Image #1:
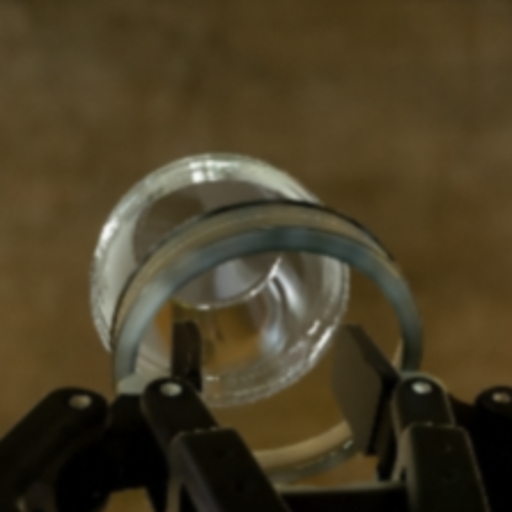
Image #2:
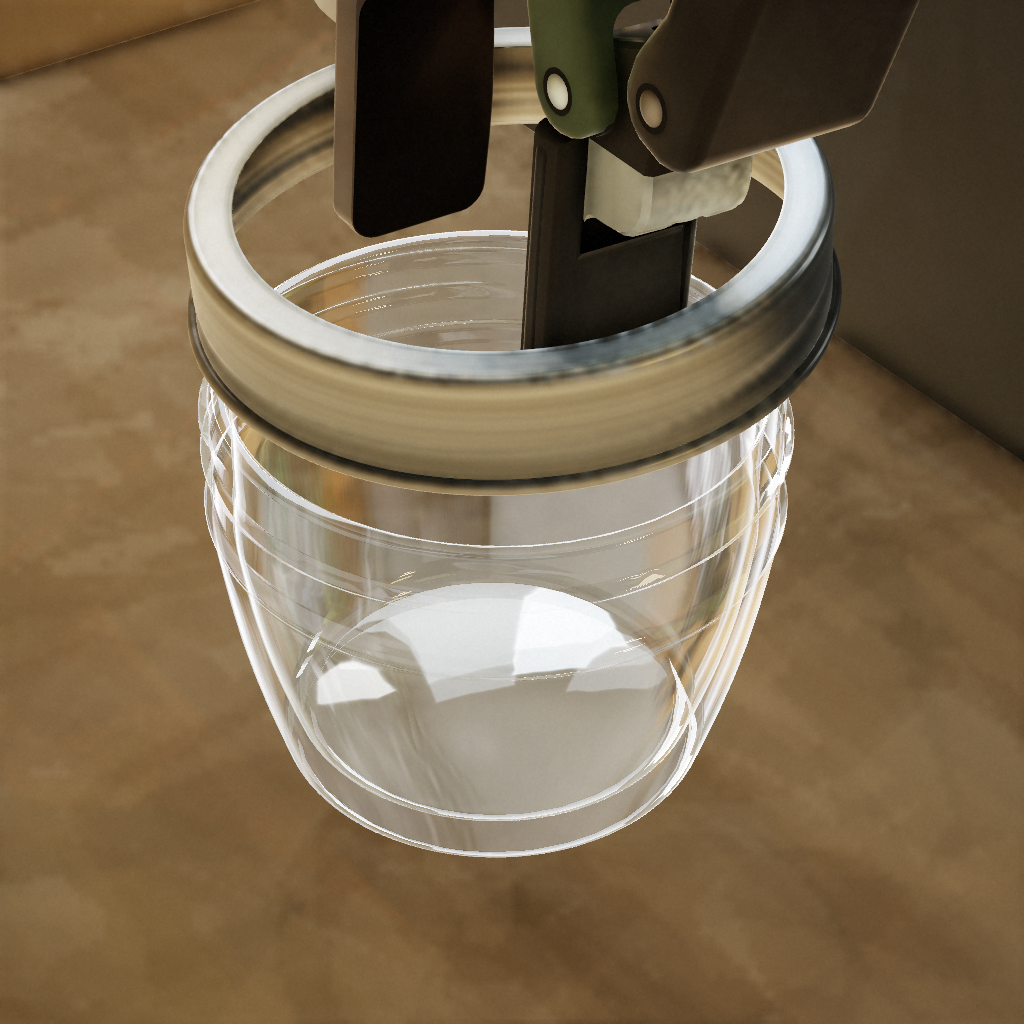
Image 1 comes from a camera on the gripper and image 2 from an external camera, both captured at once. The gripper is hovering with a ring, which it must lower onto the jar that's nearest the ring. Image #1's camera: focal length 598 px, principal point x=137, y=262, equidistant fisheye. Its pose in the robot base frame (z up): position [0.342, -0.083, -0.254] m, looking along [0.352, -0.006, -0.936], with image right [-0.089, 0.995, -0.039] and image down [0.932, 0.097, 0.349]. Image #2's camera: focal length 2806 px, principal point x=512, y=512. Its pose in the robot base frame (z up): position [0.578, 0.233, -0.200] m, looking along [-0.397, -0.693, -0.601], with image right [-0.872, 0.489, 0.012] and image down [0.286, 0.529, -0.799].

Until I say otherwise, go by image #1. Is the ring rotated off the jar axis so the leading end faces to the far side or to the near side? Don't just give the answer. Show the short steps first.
Leading end at x=263, y=342
10 mm back along its center line: x=269, y=362
If it were straight, that would be at x=269, y=359
The difference has a component of 2.3 px to the far side
At about 3.09 px/mm, that's 2.3 / 3.09 = 0.7 mm
Its back end leans asin(0.7 / 10) = 4° that way, so its leading end points to the near side
Answer: near side
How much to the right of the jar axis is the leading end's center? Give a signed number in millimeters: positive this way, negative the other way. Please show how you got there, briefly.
Leading end at x=263, y=342, jar at x=223, y=298
Gap along the axis ≈ 21.4 mm
Pushed straight on, it lands at x=253, y=311
Its miss has a component of 25.7 px right
Scale that way ≈ 3.14 px/mm
Offset = 25.7 / 3.14 = 8.2 mm
Answer: 8.2
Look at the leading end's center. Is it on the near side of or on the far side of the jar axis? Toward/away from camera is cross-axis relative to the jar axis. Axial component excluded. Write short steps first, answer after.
Image #1: leading end at x=263, y=342, jar at x=223, y=298
Image #2: leading end at x=513, y=292, jar at x=497, y=378
Let g be the gap along the axis, d the offset away from image #1's camera, and s the offset to the right in image #1
s ≈ 8.2 mm
In image #1 it looks 15.1 mm out along the axis: 0.42 g + 0.91 d - 0.05 s = 15.1
In image #2 it looks 11.7 mm out along the axis: 0.83 g - 0.45 d - 0.34 s = 11.7
Solving: g = 21.4 mm, d = 7.2 mm
Answer: far side
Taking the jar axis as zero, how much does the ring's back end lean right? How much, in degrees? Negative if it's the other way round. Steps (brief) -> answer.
Leading end at x=263, y=342
10 mm back along its center line: x=269, y=362
If it were straight, that would be at x=269, y=359
The difference has a component of 0.8 px left
At about 3.65 px/mm, that's 0.8 / 3.65 = 0.2 mm
Its back end leans asin(0.2 / 10) = 1° that way, so its leading end points right
Answer: -1
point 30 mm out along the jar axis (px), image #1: x=233, y=343
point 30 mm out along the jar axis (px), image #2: x=499, y=197
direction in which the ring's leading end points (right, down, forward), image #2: [0.05, 0.77, 0.64]
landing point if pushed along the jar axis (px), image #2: x=511, y=422
